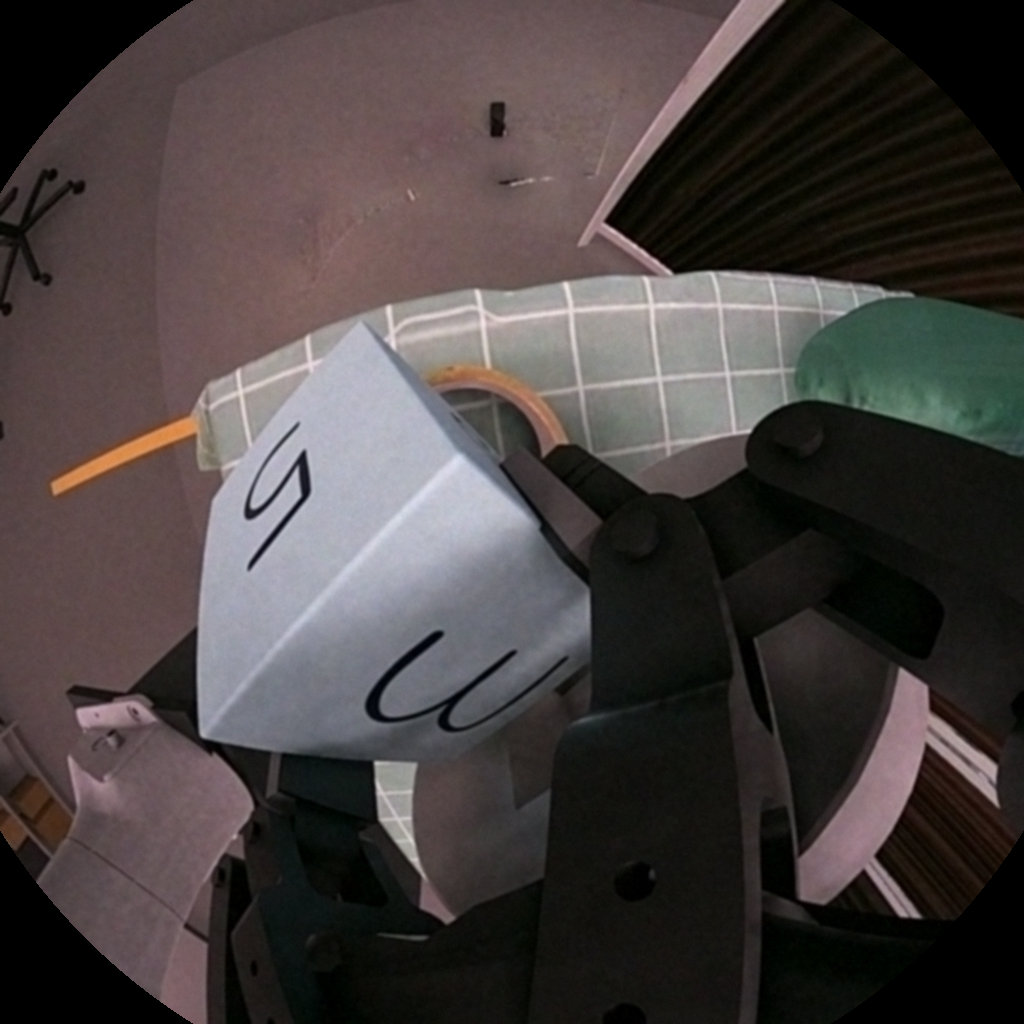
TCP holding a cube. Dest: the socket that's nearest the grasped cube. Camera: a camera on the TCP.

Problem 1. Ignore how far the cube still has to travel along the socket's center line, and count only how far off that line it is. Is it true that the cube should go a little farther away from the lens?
No

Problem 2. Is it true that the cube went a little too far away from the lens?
Yes

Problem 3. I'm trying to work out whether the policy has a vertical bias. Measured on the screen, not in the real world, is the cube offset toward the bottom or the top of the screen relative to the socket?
Bottom

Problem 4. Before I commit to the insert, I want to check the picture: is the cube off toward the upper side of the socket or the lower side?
It's off toward the lower side in the picture.

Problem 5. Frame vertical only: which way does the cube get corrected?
Toward the top

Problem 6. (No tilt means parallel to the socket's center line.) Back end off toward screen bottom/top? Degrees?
Toward screen bottom, 6°

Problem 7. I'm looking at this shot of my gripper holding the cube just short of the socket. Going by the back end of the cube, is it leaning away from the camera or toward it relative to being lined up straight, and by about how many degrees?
Toward the camera, 34°
